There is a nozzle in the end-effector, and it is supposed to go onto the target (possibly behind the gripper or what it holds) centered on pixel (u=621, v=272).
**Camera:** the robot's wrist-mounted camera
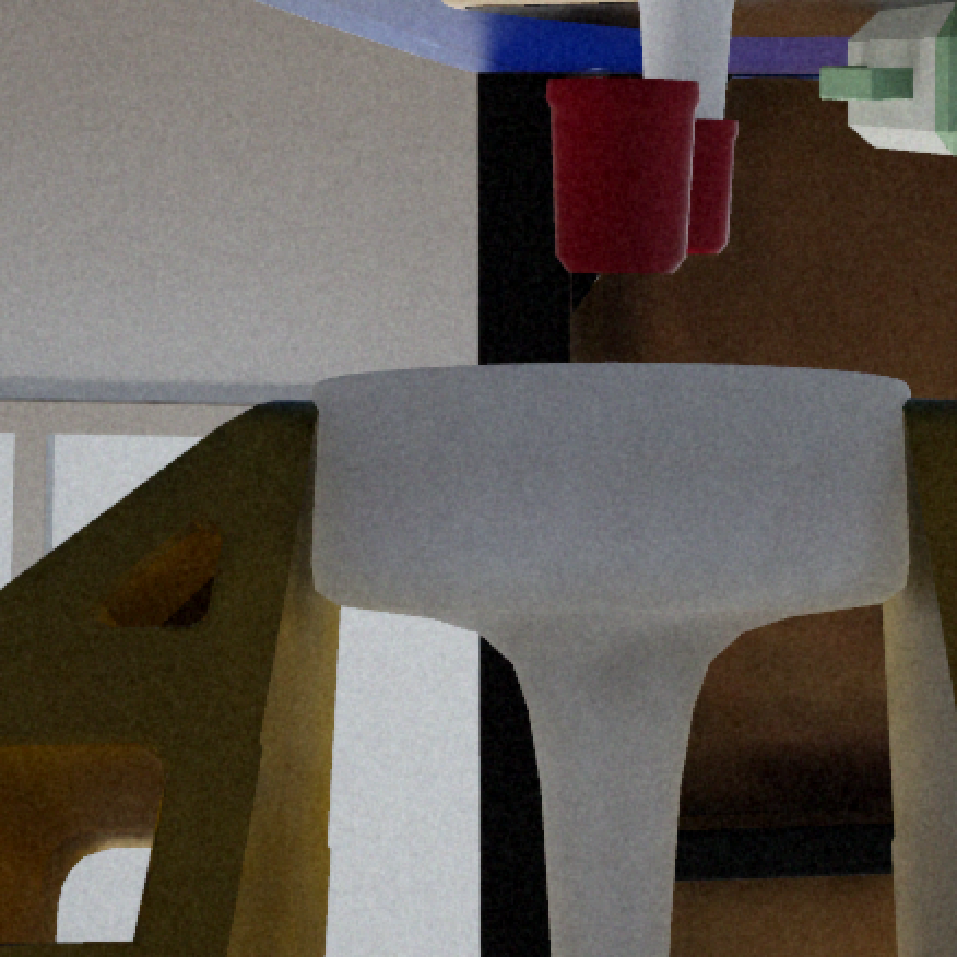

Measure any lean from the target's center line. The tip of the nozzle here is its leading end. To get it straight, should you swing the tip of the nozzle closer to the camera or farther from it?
closer
